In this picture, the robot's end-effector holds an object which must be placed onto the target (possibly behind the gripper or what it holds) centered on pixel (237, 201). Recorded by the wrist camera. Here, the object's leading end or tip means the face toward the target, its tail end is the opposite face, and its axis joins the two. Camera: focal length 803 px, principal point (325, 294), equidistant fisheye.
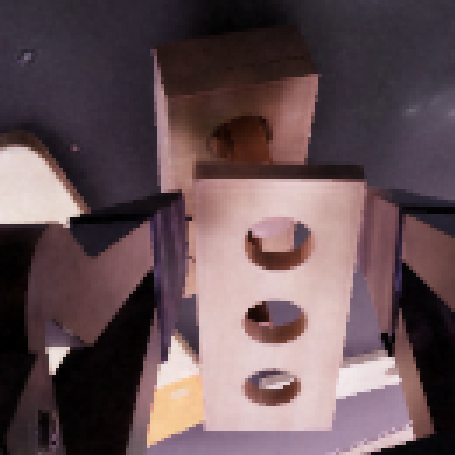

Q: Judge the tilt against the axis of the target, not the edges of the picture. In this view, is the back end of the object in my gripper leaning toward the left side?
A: Yes

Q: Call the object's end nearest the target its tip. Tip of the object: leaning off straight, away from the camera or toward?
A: Away

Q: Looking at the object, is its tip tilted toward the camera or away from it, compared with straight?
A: away
